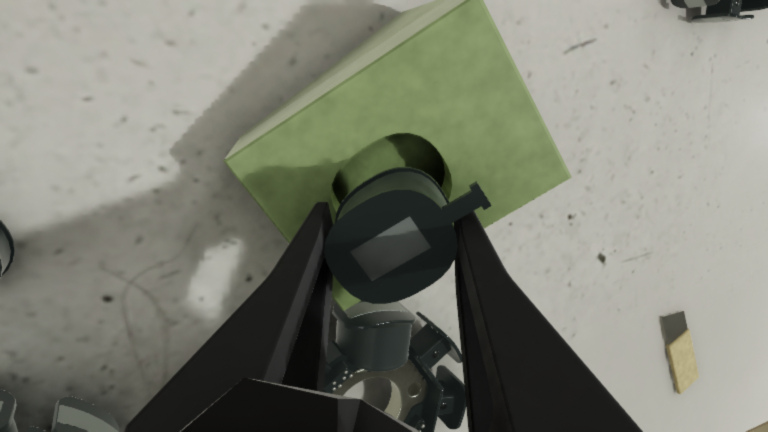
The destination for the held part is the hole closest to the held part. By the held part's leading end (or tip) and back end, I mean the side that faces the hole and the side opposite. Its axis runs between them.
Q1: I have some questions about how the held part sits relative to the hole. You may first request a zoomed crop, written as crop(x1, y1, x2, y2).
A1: crop(240, 90, 510, 360)
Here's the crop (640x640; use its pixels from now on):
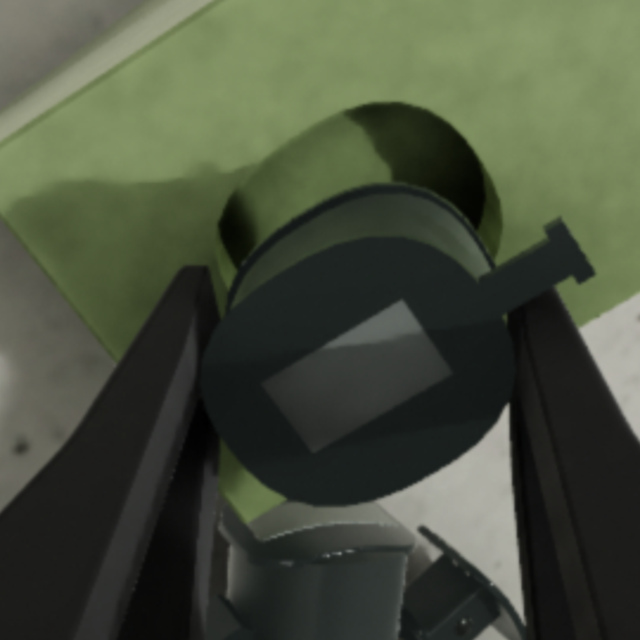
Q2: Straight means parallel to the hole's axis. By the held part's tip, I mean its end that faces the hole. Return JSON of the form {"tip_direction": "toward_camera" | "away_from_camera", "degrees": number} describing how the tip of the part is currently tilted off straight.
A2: {"tip_direction": "away_from_camera", "degrees": 3}
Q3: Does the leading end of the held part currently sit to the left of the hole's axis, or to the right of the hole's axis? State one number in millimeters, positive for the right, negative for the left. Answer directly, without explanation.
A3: -1.7
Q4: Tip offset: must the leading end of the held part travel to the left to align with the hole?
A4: No
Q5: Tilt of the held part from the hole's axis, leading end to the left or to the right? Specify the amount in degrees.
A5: Right, 7°
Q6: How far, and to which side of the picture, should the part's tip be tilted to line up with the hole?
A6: 7° to the left
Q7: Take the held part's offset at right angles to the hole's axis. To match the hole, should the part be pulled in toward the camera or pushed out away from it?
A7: Pulled in
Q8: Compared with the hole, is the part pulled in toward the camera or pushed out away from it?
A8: Pushed out
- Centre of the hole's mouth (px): [360, 237]
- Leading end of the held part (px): [363, 307]
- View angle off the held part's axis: 22°
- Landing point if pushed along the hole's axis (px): [354, 269]
